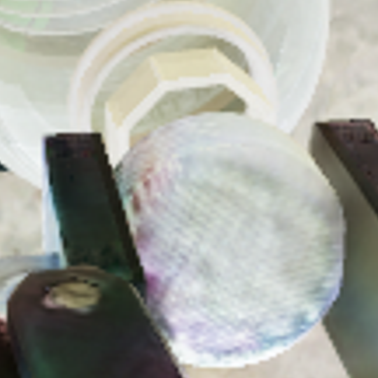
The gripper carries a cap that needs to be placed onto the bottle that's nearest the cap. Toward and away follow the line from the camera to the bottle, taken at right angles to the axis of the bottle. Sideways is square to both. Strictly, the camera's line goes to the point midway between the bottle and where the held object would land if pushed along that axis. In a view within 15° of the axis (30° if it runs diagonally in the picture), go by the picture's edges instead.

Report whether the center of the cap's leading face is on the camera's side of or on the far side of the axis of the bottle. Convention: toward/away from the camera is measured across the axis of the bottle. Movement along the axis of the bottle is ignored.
Camera's side
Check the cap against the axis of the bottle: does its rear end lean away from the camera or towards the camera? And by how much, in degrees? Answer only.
9 deg towards
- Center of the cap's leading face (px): [210, 224]
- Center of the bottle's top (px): [196, 148]
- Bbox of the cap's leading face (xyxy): [93, 112, 327, 331]
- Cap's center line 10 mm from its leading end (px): [228, 259]
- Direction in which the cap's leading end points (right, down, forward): [-0.06, -0.33, 0.94]
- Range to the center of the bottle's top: 18.2 cm
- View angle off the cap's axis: 25 deg
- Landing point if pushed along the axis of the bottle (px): [172, 143]
